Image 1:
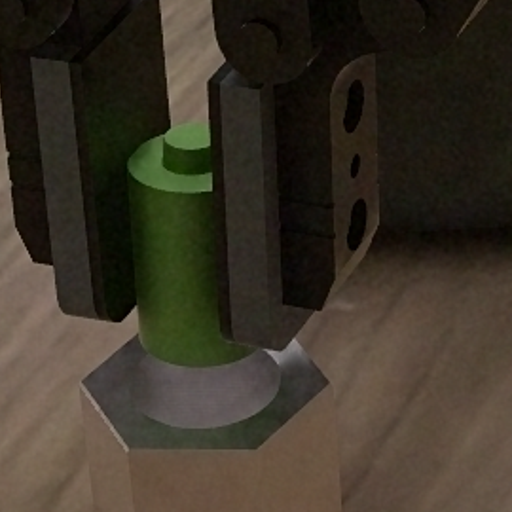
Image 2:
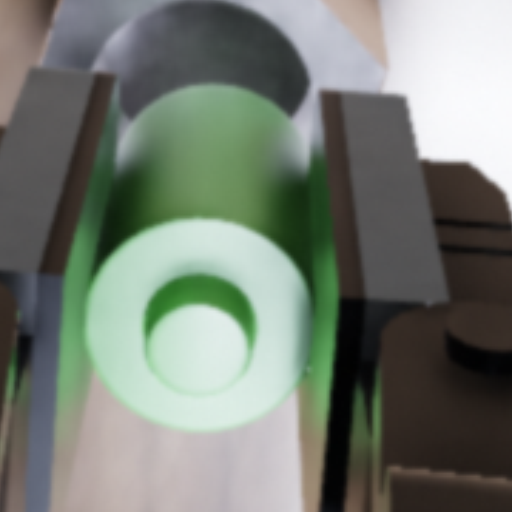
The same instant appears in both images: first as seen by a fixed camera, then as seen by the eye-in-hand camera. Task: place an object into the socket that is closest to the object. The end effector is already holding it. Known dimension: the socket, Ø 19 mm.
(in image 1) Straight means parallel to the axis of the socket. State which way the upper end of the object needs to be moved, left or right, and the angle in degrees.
Left, 2 degrees
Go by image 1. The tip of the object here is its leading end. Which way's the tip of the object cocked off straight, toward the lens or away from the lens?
Toward
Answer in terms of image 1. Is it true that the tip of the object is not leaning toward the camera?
No
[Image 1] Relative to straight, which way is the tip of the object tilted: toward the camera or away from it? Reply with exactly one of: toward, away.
toward
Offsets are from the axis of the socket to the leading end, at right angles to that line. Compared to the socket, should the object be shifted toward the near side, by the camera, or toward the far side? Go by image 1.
Toward the near side, 4.6 mm.
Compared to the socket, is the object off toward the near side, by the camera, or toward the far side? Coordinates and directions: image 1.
Toward the far side, 4.6 mm.
